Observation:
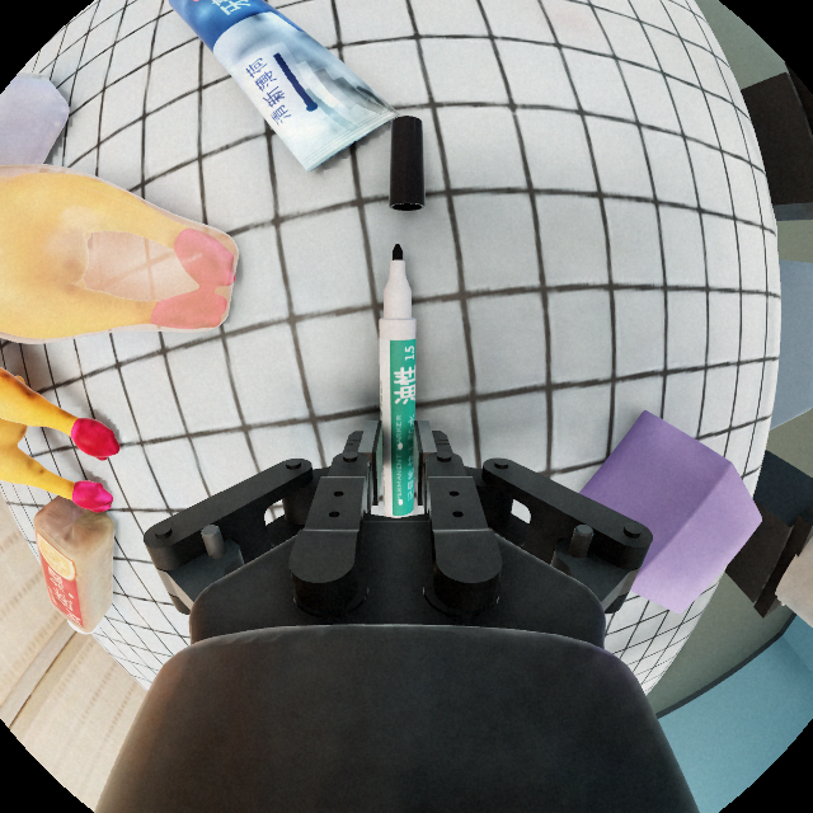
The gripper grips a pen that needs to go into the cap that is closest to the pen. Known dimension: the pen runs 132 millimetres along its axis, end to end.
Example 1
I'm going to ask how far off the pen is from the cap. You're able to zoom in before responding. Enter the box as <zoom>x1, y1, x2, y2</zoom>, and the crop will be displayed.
<zoom>340, 180, 480, 320</zoom>
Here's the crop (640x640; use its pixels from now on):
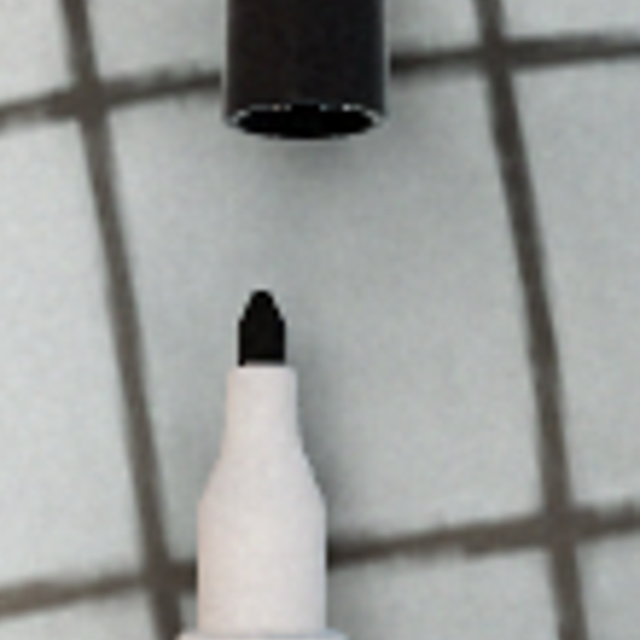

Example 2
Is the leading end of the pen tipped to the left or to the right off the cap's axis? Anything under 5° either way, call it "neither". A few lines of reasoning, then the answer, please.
Leading end at (261, 292)
20 mm back along its center line: (261, 508)
If it were straight, that would be at (263, 508)
The difference has a component of 1.3 px to the left
At about 11.13 px/mm, that's 1.3 / 11.13 = 0.1 mm
Its rear end leans asin(0.1 / 20) = 0° that way
Answer: neither
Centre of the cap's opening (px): (305, 122)
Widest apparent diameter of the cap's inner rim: 132 px
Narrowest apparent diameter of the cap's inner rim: 31 px
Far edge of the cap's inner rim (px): (305, 137)
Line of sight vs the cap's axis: 76°
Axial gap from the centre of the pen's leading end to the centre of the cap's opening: 16.1 mm
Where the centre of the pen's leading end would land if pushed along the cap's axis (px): (261, 123)
